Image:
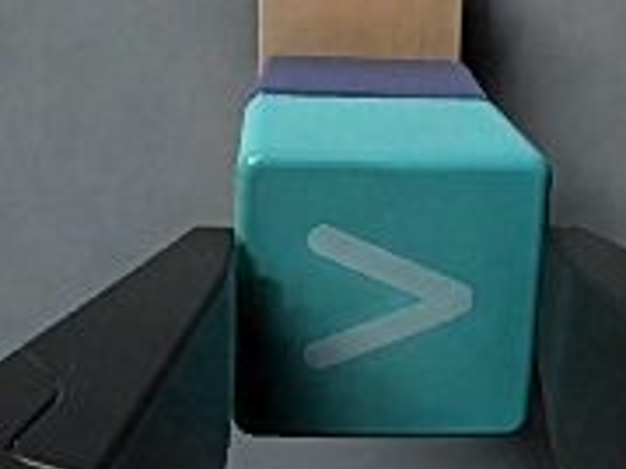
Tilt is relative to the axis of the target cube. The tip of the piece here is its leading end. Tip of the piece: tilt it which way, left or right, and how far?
3° to the right

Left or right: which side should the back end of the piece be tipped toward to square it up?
Left

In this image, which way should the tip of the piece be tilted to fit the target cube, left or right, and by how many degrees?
Right, 3 degrees
